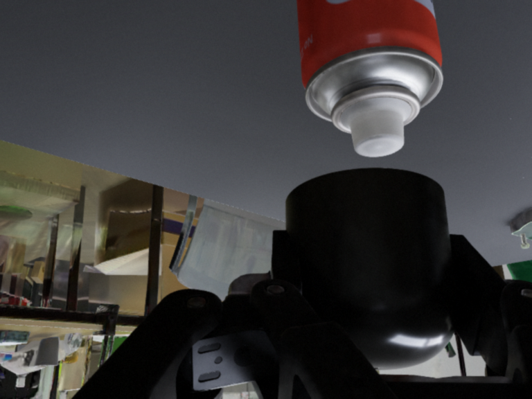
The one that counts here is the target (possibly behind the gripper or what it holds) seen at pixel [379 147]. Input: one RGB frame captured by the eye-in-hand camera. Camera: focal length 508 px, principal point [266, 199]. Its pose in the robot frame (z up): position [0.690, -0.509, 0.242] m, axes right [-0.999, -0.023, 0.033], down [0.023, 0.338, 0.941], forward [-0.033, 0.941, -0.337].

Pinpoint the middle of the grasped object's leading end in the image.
[362, 202]

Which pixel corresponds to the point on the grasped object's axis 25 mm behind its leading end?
[367, 275]

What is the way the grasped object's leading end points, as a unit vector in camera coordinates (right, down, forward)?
[0.02, -0.92, 0.40]

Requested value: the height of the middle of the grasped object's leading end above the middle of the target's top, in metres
0.0221

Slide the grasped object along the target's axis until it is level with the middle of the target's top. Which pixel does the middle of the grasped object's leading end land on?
[356, 143]

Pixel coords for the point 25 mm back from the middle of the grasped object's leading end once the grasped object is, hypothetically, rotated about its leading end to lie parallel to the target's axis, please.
[370, 276]

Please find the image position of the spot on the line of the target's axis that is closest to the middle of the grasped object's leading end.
[386, 206]

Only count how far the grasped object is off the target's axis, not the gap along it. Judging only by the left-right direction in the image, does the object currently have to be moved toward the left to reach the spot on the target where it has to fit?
No

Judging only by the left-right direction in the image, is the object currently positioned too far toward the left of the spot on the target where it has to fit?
Yes

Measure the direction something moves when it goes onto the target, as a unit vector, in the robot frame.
[0.00, 0.00, -1.00]

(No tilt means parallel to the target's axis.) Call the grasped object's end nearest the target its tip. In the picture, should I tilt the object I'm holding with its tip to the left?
Yes

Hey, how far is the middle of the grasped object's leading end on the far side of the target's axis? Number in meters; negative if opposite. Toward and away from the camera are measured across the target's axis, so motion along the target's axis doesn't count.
-0.0063

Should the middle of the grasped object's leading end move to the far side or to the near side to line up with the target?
Far side

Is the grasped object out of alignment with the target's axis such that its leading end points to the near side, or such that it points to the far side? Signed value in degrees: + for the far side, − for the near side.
4

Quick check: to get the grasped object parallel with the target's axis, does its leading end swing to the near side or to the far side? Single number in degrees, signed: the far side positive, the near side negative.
-4

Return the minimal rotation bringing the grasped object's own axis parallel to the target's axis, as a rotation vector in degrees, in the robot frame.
[-4, -3, 0]

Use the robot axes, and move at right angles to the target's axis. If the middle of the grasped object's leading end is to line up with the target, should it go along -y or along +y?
+y

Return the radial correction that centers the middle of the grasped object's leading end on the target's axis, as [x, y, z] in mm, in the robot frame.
[-8.9, 4.2, 0.0]
